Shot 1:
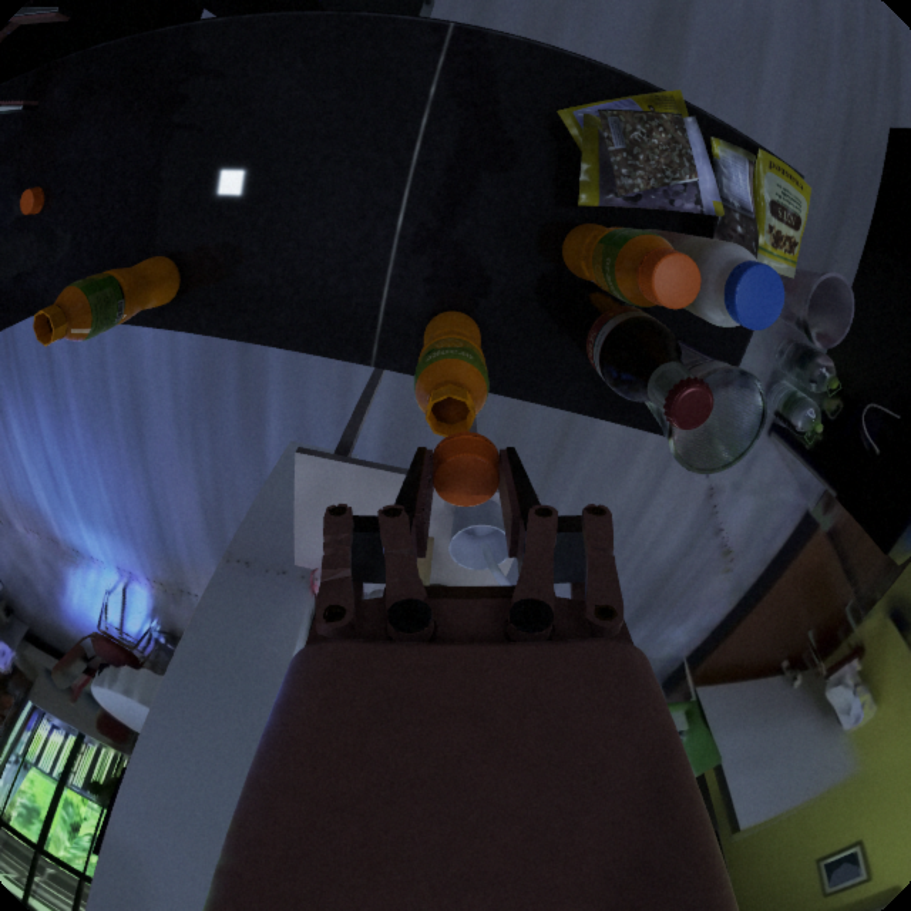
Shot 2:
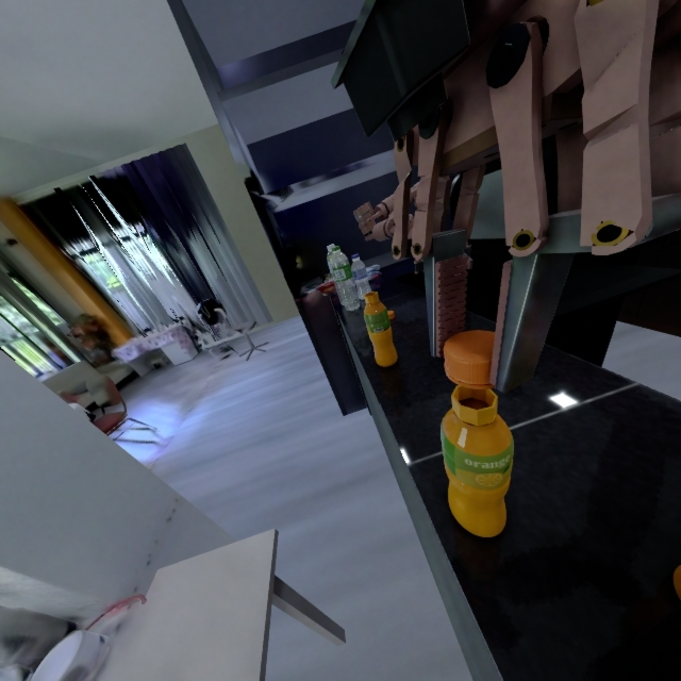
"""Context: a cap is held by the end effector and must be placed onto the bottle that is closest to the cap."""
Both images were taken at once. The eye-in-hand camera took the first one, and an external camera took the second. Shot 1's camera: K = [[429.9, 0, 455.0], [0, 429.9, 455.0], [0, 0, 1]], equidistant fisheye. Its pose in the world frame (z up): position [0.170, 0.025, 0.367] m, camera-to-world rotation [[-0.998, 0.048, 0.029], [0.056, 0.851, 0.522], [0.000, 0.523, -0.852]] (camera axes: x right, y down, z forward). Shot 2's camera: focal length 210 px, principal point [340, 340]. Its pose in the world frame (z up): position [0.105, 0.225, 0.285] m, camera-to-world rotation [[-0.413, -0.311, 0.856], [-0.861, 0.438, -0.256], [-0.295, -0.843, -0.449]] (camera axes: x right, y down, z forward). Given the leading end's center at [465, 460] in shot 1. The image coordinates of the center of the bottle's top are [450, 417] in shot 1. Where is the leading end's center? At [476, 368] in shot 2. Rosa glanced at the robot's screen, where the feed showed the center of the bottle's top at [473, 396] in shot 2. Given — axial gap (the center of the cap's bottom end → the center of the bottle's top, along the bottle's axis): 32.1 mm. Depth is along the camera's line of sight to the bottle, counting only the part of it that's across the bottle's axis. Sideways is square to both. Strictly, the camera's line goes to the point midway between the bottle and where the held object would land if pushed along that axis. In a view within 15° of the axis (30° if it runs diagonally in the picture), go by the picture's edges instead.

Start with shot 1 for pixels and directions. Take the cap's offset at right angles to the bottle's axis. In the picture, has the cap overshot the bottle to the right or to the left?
It has overshot to the right.
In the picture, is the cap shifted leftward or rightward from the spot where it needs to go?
It's shifted rightward.
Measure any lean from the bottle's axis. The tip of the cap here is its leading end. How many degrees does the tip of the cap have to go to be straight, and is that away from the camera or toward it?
3.4°, away from the camera
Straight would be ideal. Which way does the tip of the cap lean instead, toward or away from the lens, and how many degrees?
Toward the lens, 3.4°
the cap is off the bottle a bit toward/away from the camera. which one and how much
away, 7 mm
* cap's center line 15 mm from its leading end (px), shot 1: [466, 479]
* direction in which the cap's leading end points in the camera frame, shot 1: [0.00, -0.57, 0.82]
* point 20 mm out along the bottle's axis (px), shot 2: [473, 373]
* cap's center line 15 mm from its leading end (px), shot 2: [474, 347]
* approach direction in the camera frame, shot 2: [0.30, 0.84, 0.45]
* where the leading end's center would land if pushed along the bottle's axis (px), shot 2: [476, 407]
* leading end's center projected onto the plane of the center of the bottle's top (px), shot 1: [464, 428]
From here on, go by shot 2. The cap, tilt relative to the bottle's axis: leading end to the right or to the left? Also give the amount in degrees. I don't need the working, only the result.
right, 2.3°
